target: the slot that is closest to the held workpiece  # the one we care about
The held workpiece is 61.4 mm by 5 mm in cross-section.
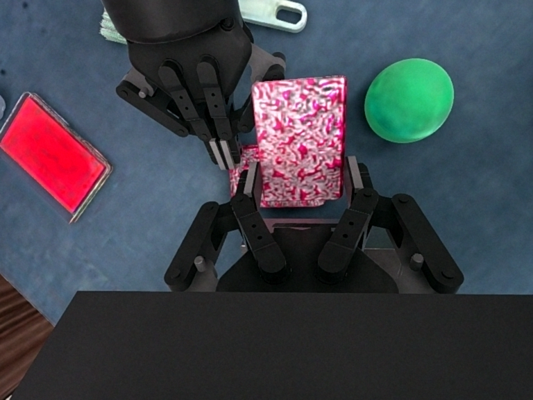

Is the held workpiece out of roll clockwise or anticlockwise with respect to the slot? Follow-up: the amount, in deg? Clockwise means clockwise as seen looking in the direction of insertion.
Anticlockwise, 2 degrees

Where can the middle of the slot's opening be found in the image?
(309, 225)

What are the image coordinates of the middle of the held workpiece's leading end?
(303, 200)

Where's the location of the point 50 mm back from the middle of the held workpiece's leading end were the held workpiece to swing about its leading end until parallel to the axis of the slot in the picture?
(301, 138)

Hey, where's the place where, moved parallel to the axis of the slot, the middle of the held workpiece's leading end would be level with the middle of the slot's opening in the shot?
(304, 226)

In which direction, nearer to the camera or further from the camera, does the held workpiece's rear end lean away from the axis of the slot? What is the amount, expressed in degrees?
0 degrees

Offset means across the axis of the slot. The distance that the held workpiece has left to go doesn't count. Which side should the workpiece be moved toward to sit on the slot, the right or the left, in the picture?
right

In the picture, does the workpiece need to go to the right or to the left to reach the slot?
It needs to go to the right.

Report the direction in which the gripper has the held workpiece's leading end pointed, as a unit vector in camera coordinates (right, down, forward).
[0.10, 0.86, 0.50]

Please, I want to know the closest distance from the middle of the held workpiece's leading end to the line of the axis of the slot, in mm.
4.7 mm
